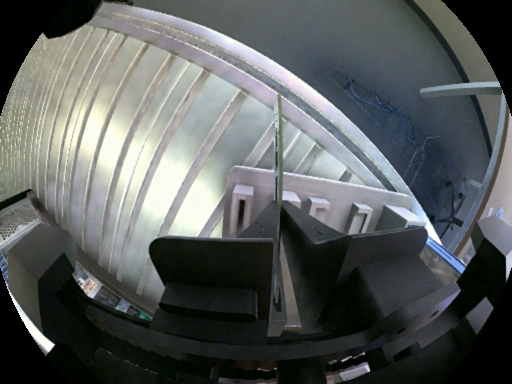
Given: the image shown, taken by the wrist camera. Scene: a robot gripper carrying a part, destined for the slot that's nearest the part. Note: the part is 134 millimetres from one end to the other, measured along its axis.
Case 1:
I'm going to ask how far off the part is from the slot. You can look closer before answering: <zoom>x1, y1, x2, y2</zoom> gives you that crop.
<zoom>180, 120, 420, 360</zoom>
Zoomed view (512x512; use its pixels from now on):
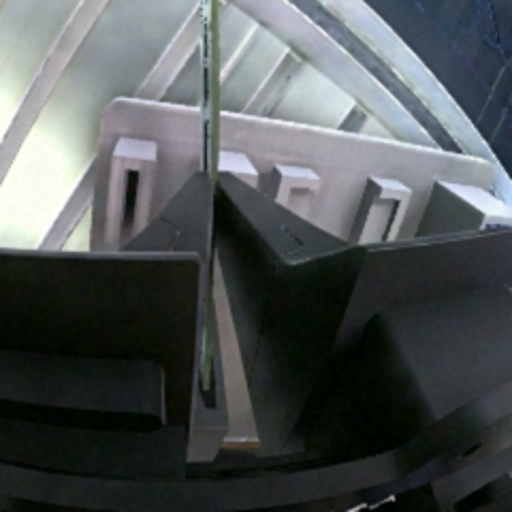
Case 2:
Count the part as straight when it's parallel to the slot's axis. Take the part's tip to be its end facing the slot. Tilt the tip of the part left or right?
Left
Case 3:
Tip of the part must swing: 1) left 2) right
1
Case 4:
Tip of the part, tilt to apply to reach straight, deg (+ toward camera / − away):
-2°
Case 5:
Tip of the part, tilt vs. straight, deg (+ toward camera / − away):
2°
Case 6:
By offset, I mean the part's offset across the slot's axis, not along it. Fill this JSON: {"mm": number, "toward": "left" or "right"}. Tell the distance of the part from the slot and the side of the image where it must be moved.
{"mm": 3, "toward": "right"}
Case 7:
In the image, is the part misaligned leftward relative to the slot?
Yes
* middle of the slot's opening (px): (206, 373)
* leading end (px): (203, 361)
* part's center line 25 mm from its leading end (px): (205, 307)
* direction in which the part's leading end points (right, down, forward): [0.02, 0.98, 0.22]
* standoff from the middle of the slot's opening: 7 mm
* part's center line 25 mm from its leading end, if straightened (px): (218, 311)
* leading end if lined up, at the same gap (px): (210, 361)
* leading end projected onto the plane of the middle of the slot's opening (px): (199, 373)
